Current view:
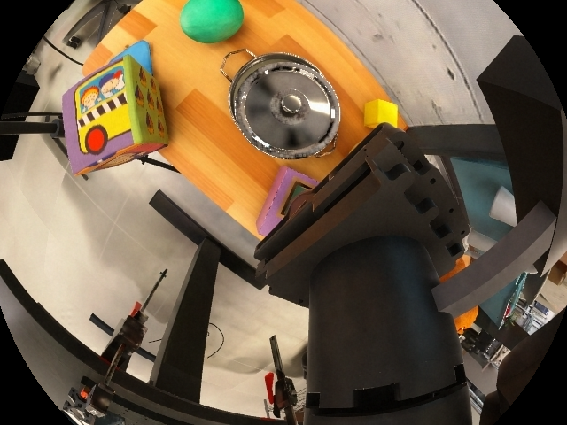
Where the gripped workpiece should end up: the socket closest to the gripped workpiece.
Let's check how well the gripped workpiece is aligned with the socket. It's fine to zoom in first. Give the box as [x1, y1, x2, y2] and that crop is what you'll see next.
[250, 150, 350, 250]
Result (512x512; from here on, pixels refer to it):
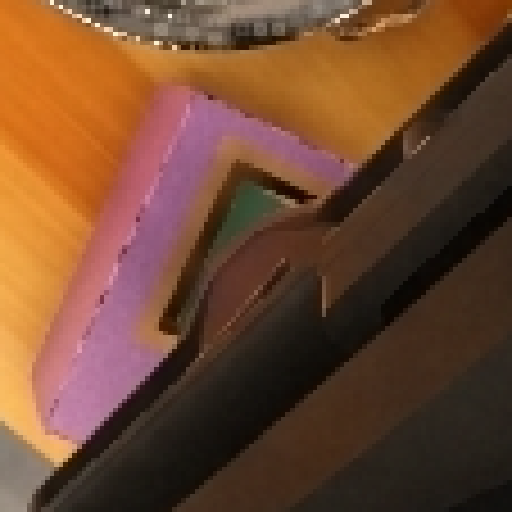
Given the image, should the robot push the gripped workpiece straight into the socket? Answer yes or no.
Yes. It's lined up and straight, so slide it straight in.
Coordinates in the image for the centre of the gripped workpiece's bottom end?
(277, 279)
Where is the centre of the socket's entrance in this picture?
(276, 279)
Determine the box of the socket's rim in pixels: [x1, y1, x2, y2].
[155, 157, 392, 392]
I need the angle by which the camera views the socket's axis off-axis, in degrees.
21.8
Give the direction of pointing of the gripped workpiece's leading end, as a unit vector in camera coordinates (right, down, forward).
[-0.19, -0.28, 0.94]
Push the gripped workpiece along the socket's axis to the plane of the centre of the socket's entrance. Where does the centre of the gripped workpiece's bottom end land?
(275, 278)
